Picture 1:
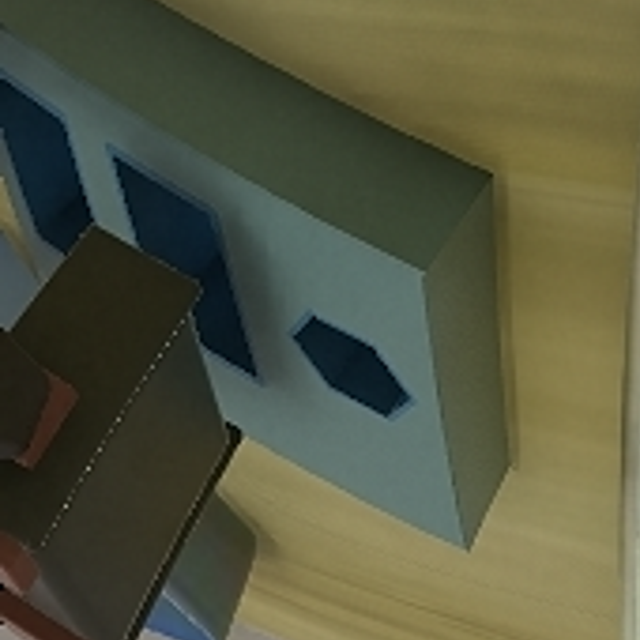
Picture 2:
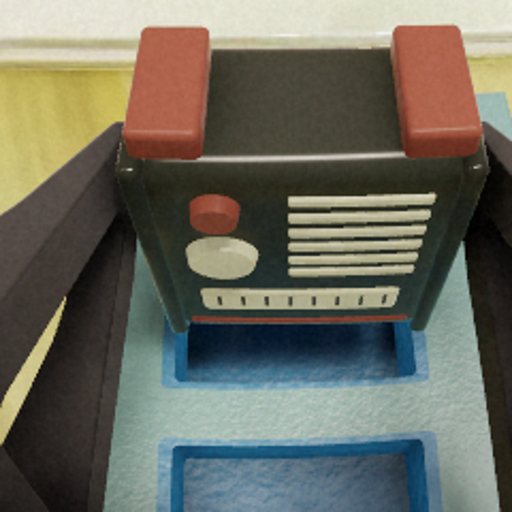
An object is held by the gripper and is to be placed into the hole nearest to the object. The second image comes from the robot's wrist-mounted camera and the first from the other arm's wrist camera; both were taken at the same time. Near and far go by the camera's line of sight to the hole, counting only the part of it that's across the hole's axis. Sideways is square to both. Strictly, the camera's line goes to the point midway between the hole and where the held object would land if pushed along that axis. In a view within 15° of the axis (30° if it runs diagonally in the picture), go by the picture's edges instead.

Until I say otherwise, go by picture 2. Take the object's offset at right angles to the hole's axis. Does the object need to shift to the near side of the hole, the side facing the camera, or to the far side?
near
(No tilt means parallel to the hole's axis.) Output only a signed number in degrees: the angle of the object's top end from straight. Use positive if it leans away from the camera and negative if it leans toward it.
4
